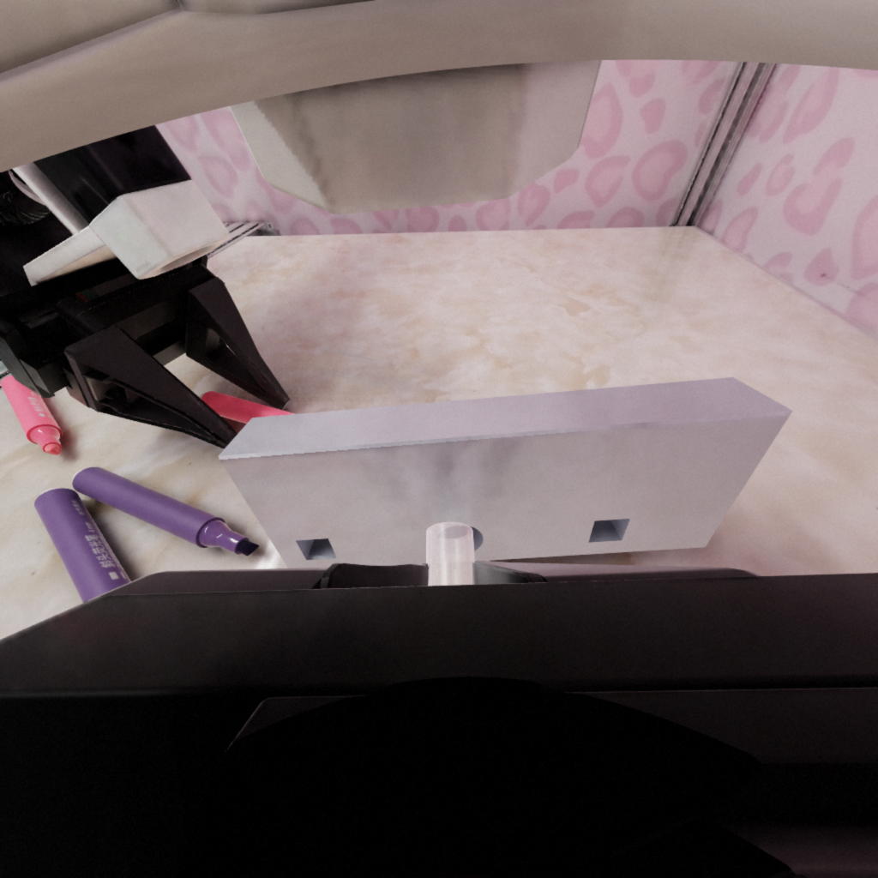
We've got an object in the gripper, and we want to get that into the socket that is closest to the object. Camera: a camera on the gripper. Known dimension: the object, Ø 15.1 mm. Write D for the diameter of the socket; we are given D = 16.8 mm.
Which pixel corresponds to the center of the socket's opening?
[459, 540]
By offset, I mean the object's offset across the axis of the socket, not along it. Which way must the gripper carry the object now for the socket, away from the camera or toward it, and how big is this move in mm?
Away from the camera, 11.8 mm.
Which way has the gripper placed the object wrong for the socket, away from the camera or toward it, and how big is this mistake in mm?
Toward the camera, 11.8 mm.
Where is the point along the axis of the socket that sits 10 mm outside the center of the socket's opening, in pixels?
[461, 565]
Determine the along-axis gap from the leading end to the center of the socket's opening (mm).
5.1 mm
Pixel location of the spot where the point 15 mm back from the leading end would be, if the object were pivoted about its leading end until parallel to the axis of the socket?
[451, 574]
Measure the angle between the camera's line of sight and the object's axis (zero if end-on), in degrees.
68°
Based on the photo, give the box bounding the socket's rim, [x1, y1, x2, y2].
[436, 525, 483, 554]
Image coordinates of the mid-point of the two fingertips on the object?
[451, 589]
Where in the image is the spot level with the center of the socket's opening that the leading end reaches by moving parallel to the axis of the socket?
[449, 519]
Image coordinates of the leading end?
[449, 531]
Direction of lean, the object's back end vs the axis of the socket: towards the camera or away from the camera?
Away
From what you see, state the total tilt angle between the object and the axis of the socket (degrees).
16°
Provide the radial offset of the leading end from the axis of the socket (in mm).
12.3 mm
